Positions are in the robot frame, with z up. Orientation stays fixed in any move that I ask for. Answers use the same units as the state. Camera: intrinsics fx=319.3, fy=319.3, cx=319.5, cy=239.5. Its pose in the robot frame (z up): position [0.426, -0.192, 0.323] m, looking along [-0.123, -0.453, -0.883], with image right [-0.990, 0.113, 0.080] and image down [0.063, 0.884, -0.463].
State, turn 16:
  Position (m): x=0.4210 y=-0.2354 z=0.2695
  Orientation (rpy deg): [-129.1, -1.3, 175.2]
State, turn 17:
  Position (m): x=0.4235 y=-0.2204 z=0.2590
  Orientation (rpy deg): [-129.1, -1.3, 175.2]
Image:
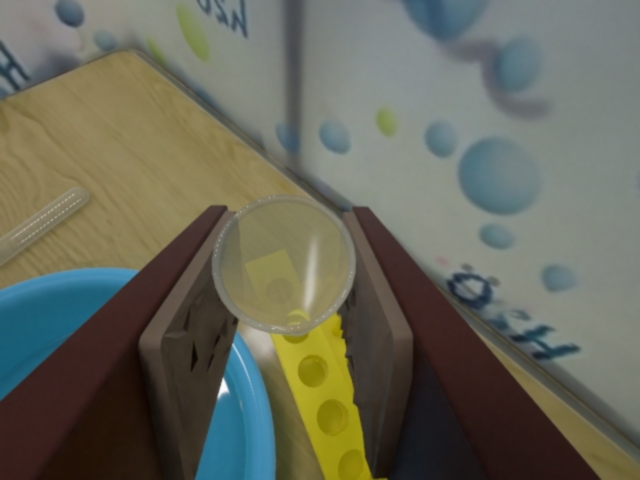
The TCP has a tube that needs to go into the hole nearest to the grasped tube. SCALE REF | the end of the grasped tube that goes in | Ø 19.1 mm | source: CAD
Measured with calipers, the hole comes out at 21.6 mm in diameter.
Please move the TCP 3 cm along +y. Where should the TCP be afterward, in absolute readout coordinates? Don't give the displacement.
x=0.4235 y=-0.1904 z=0.2590
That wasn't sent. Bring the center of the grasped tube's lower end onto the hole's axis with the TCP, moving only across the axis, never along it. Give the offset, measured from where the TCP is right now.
x=0.0023 y=0.0033 z=0.0000
